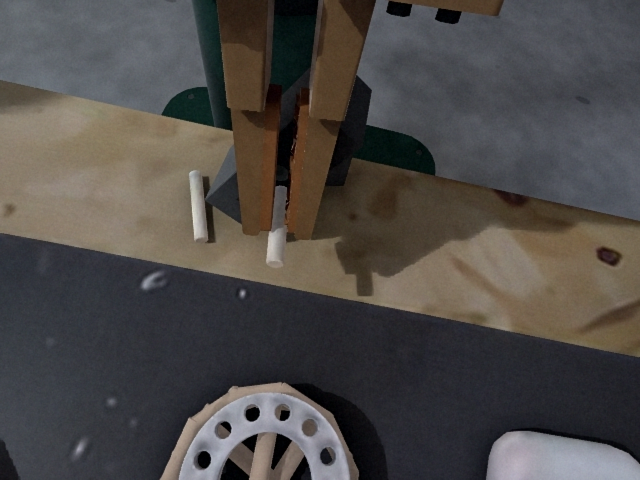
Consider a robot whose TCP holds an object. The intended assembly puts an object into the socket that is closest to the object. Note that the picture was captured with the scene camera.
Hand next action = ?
Swing the object's tail end 11° to the left and 7° nearer to the camera, pivoting on its leading end. Move the object 2.1 mm to the left and 3.0 mm nearer to the camera. Then slide it straight in.
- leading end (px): [281, 189]
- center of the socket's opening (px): [278, 173]
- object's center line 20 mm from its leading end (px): [276, 252]
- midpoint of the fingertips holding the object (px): [278, 219]
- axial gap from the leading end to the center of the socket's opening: 3.1 mm
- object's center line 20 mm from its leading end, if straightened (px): [263, 243]
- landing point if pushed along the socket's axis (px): [283, 182]
